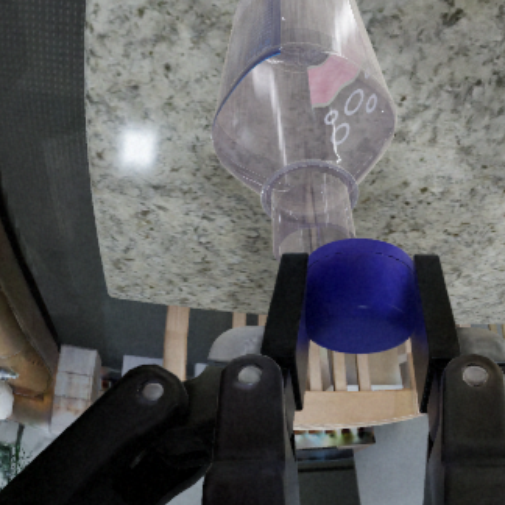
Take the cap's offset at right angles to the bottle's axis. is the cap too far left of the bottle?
no
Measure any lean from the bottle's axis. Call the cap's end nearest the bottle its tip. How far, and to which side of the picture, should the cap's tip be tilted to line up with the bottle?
8.7° to the left
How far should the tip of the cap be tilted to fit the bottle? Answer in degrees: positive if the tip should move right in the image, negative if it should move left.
-8.7°
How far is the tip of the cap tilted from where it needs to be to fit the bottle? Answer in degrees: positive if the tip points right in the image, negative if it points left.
+8.7°
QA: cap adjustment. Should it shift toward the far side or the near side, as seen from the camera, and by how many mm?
Far side, 5 mm
